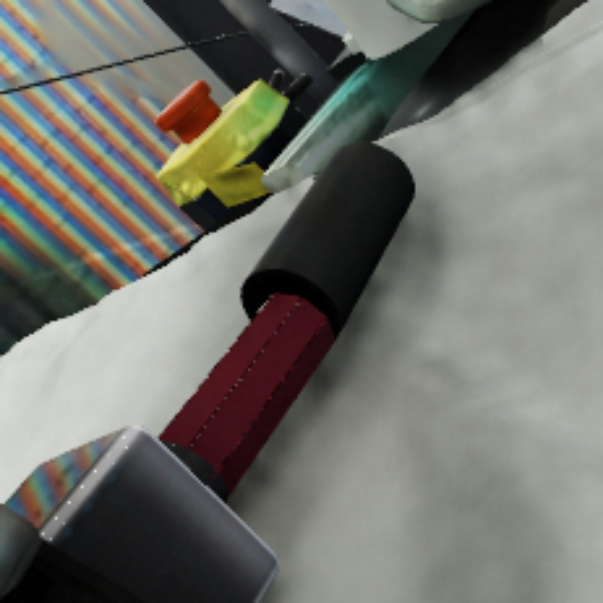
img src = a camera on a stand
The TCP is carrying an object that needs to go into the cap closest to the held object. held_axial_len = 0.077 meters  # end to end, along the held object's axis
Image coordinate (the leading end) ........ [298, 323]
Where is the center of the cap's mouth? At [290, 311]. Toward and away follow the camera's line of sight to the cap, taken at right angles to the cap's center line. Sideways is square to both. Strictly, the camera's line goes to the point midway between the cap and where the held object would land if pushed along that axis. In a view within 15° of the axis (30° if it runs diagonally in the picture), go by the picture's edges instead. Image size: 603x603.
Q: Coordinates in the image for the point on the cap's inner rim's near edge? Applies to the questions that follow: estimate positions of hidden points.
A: [306, 284]
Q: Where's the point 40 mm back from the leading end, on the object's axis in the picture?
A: [126, 555]
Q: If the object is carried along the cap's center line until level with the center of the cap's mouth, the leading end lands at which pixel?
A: [302, 317]
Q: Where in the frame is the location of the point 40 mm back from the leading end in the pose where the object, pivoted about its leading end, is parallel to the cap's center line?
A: [155, 560]
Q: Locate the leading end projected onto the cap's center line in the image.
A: [285, 318]
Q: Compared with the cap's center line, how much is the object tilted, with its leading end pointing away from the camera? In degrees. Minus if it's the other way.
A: -4
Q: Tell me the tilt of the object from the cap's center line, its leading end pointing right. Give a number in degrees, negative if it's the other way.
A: 5
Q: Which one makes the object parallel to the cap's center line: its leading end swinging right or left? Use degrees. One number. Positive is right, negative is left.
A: -5
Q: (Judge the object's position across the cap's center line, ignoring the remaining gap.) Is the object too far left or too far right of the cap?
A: right
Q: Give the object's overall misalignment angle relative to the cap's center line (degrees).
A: 6°
